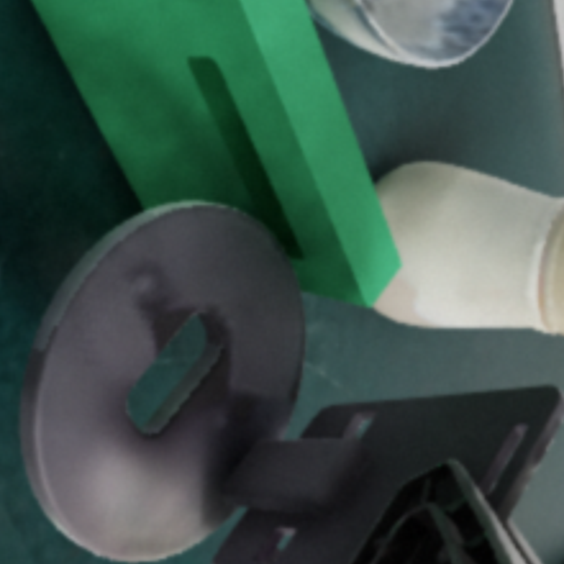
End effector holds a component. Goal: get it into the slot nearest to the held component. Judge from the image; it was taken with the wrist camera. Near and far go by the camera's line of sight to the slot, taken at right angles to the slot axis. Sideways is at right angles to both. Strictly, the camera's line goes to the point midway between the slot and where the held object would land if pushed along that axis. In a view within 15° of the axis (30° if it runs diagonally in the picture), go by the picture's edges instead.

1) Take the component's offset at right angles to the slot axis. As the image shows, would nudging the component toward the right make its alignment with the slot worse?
Yes
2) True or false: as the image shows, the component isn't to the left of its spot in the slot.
True
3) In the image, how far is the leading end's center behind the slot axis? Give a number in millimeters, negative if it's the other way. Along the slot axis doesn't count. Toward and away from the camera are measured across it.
17
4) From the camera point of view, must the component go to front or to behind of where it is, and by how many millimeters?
To front, 17 mm
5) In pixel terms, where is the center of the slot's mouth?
(248, 164)
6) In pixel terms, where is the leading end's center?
(283, 260)
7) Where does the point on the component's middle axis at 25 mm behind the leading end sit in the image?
(226, 329)
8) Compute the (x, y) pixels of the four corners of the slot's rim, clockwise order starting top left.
(184, 56), (214, 57), (306, 261), (278, 255)
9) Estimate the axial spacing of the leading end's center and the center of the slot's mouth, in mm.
4
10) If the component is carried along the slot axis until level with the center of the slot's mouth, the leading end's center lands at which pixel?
(292, 250)
